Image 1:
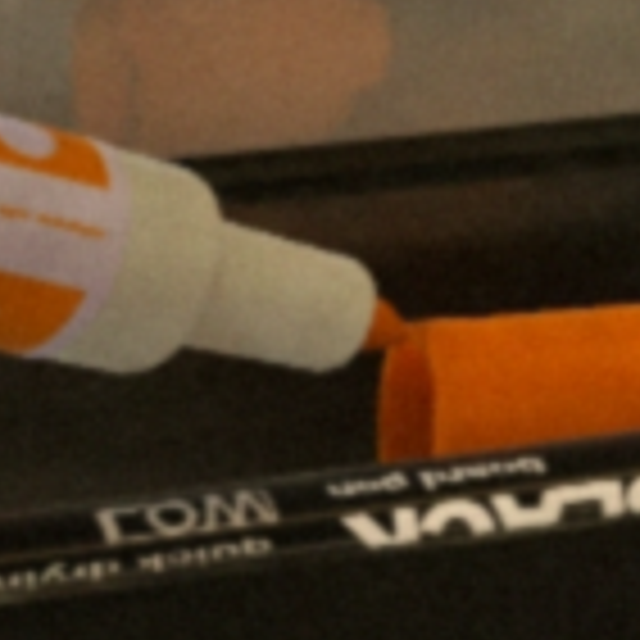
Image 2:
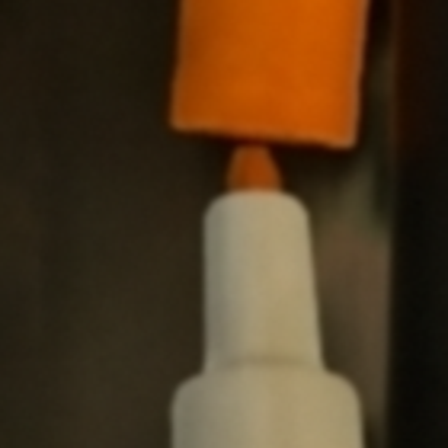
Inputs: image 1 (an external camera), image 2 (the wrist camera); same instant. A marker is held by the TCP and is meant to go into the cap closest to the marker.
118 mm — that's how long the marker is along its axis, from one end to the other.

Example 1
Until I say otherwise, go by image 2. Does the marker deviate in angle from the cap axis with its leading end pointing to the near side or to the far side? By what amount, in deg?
Far side, 25°
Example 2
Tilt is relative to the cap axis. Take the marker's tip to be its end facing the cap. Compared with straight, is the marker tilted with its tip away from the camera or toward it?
It's tilted with its tip away from the camera.
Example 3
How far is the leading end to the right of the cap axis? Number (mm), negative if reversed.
-0.9
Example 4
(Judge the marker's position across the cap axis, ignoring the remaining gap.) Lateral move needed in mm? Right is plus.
0.9 mm
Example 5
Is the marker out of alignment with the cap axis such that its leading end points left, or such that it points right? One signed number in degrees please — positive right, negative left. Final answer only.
-8
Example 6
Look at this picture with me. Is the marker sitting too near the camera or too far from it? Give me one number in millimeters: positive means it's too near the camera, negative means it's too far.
+9.3 mm
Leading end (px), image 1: [402, 332]
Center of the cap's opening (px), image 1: [408, 430]
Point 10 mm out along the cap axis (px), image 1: [293, 433]
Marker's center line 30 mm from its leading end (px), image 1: [113, 236]
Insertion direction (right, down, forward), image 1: [0.95, 0.01, 0.33]
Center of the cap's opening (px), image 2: [261, 135]
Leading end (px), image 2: [251, 149]
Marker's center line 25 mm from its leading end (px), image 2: [264, 394]
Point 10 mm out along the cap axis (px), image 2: [252, 233]
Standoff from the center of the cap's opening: 1.8 mm
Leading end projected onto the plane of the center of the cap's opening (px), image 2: [253, 130]
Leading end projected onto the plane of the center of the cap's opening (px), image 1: [423, 332]
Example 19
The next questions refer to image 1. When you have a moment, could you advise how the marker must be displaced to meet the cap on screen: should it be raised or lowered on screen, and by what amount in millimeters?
Lowered, 8.1 mm
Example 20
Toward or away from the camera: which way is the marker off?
Toward the camera
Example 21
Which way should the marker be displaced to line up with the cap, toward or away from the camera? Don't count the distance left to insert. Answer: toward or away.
away
